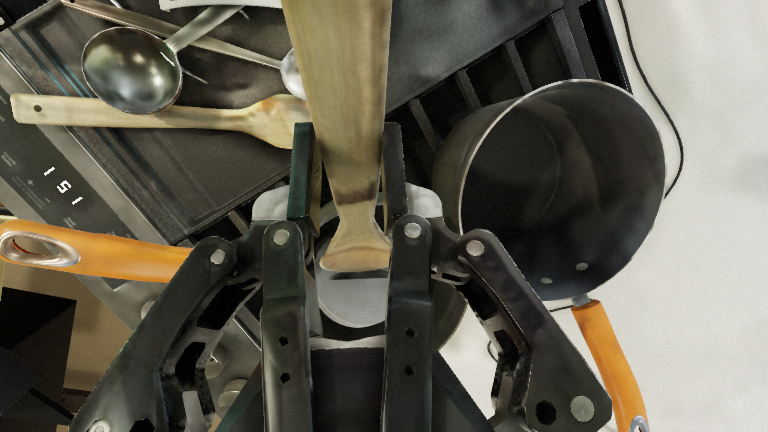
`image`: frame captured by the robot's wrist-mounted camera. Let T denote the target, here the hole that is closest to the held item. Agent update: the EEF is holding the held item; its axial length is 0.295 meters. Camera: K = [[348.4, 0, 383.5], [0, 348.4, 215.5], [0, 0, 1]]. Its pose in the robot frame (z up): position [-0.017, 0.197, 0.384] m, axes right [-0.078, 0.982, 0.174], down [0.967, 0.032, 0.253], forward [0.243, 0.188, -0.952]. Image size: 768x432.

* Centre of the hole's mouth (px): (363, 273)
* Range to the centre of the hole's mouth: 33.4 cm
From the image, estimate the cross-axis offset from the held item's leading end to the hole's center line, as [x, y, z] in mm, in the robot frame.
[1.7, 4.0, 1.0]
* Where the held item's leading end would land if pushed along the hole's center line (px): (359, 271)
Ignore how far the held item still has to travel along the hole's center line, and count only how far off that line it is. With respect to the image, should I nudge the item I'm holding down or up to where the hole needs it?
down
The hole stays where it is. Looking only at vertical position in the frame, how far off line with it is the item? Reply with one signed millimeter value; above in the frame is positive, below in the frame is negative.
+1.7 mm
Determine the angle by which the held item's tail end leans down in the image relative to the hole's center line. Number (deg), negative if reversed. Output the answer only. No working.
-1
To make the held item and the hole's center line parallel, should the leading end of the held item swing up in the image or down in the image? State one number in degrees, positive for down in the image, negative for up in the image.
-1
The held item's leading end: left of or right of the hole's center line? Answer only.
Left
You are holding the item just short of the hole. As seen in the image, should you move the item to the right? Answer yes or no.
Yes
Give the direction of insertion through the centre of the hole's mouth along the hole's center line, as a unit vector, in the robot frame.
[0.58, -0.04, -0.81]
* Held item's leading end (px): (361, 268)
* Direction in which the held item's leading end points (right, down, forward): [-0.04, 0.37, 0.93]
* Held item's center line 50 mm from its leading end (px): (360, 254)
